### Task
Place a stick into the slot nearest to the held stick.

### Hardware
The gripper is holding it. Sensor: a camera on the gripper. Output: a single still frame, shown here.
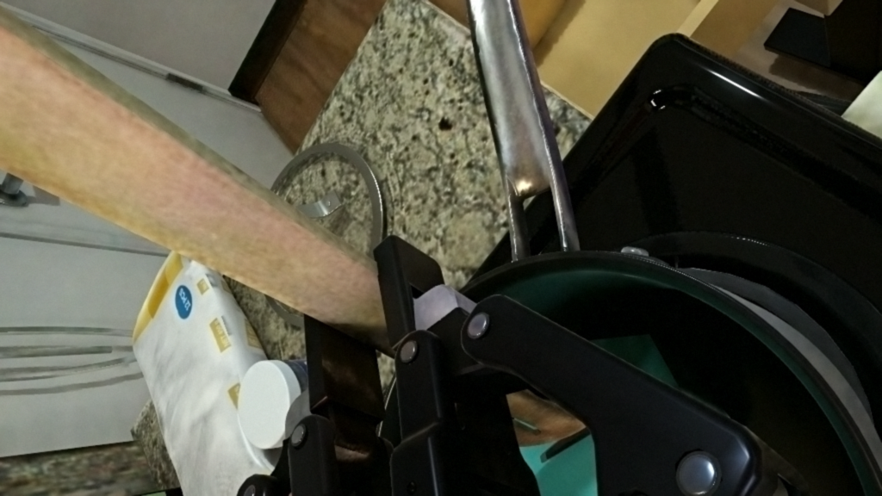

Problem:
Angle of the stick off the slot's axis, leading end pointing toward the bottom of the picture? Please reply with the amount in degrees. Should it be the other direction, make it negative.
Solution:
-1
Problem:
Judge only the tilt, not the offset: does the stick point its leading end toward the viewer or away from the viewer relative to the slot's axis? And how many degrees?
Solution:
away, 6°
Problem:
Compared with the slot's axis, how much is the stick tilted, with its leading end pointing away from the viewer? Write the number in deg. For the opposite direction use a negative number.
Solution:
6
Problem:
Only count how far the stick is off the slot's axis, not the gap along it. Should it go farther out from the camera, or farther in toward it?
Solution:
Farther out from the camera, 1.6 mm.
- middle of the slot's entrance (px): (592, 424)
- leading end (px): (588, 423)
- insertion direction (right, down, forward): [0.69, 0.48, 0.53]
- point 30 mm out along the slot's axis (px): (551, 401)
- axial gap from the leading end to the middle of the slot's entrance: 5.1 mm
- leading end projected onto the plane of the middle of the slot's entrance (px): (595, 426)
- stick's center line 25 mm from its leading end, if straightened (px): (553, 403)
